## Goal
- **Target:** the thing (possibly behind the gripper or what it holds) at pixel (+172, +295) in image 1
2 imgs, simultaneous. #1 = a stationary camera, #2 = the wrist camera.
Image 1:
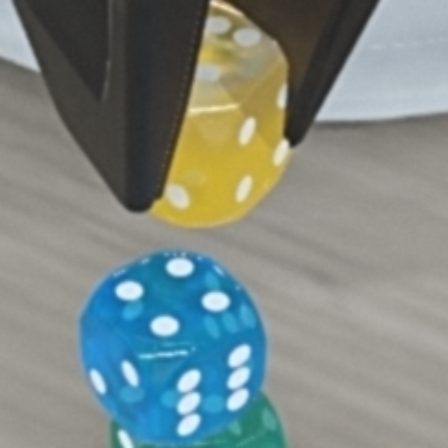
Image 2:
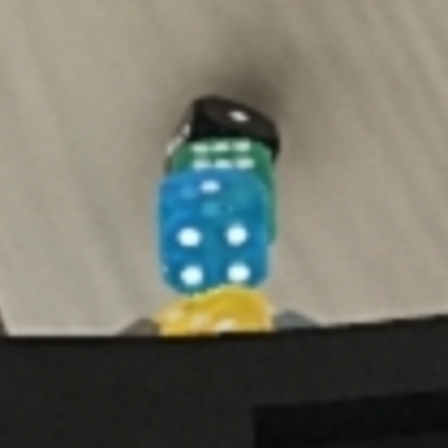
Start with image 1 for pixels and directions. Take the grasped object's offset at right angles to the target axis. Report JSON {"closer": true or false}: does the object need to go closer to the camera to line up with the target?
{"closer": false}
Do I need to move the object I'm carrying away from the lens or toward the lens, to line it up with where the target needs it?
I need to move it away from the lens.
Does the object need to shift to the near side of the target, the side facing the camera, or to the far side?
far
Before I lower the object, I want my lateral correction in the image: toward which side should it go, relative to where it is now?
The left.
